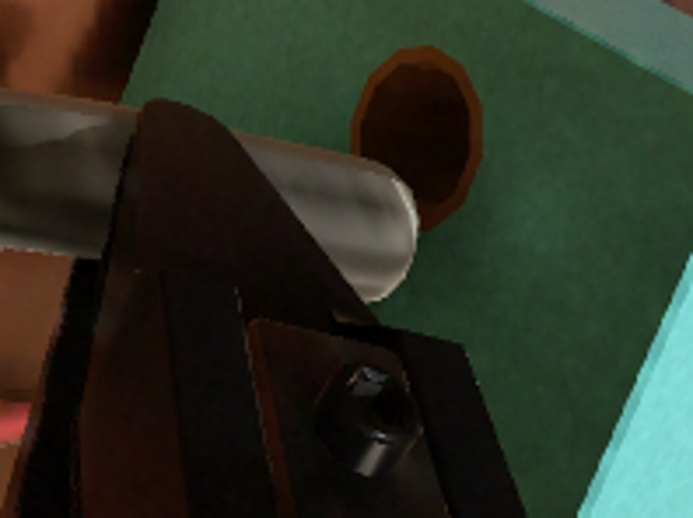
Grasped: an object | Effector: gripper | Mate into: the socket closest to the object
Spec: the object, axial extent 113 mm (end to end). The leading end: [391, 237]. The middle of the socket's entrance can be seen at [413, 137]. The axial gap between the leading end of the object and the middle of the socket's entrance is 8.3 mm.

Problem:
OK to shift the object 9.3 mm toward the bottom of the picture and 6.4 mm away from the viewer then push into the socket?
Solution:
Not yet. That move goes the wrong way. Swing the object's back end 5° toward the bottom of the picture and 12° toward the viewer, pivoting on its leading end. Move the object 9.3 mm toward the top of the picture and 6.4 mm away from the viewer. Then push it straight in.
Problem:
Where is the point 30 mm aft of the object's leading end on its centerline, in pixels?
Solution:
[83, 175]
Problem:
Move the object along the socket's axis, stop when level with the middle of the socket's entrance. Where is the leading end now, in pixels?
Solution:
[455, 243]
